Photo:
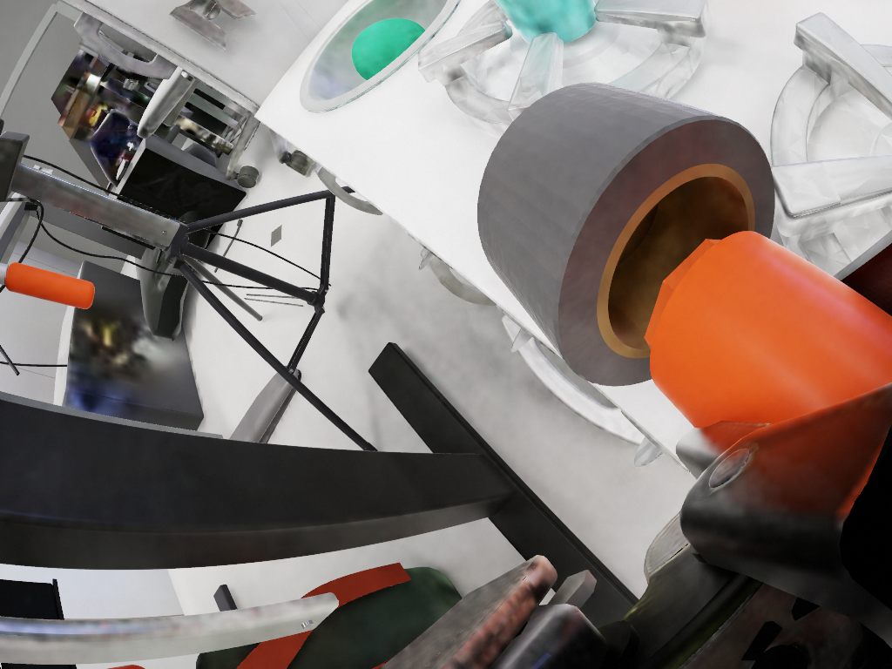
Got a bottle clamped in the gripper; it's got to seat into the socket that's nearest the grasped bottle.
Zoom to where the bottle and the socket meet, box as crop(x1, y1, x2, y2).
crop(512, 140, 892, 520)
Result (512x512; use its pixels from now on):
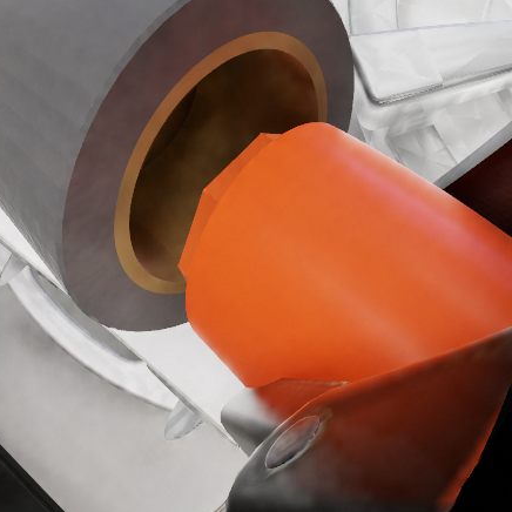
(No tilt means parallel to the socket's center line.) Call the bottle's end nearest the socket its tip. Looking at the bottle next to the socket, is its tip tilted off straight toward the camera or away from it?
Its tip is tilted off away from the camera.
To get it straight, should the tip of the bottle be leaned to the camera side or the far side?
Lean it 3° to the camera side.
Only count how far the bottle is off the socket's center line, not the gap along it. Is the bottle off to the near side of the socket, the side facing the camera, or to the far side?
far
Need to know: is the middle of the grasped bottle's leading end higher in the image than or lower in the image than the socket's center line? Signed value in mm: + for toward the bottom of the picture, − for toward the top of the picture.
3.5
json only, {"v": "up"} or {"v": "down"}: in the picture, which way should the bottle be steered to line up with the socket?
{"v": "up"}
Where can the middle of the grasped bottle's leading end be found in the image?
[256, 223]
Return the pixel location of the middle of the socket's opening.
[235, 175]
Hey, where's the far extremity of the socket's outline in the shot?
[281, 215]
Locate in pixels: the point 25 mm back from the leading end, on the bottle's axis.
[381, 328]
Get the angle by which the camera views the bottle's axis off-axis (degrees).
57°
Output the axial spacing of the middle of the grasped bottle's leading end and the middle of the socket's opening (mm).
3.5 mm
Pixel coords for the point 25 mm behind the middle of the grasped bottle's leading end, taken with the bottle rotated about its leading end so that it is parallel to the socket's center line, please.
[378, 337]
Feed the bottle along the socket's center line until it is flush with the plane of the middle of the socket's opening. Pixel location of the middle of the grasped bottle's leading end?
[240, 210]
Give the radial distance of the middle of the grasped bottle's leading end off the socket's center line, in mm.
7.7 mm
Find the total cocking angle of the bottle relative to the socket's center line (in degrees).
4°
